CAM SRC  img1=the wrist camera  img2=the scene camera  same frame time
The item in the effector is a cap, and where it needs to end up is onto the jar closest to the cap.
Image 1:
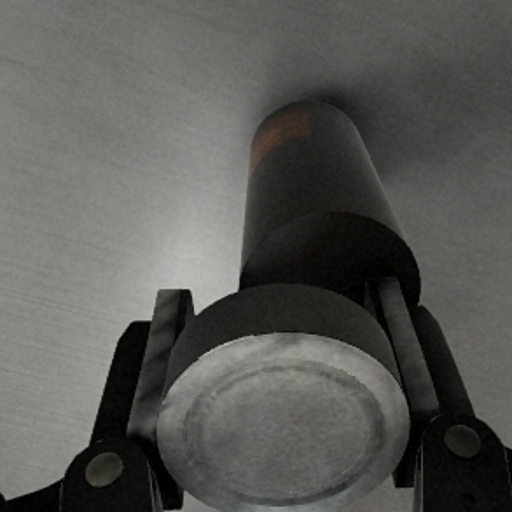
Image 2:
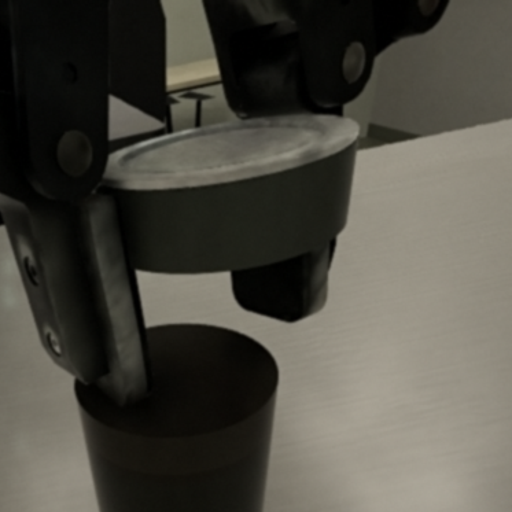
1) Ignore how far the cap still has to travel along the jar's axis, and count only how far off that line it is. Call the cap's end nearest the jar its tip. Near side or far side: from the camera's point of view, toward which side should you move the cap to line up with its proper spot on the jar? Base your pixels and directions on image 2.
Near side

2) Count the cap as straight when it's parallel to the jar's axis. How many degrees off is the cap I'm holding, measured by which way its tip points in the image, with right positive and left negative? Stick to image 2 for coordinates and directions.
2°

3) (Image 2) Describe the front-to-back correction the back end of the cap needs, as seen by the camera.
Leaning toward the camera

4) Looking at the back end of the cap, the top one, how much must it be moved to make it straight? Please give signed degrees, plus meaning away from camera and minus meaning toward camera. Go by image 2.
-2°

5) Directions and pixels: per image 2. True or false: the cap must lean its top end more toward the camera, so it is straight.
True

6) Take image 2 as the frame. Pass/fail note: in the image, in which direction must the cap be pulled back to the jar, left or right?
Left

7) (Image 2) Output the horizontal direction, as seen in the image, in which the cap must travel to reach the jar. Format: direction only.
left
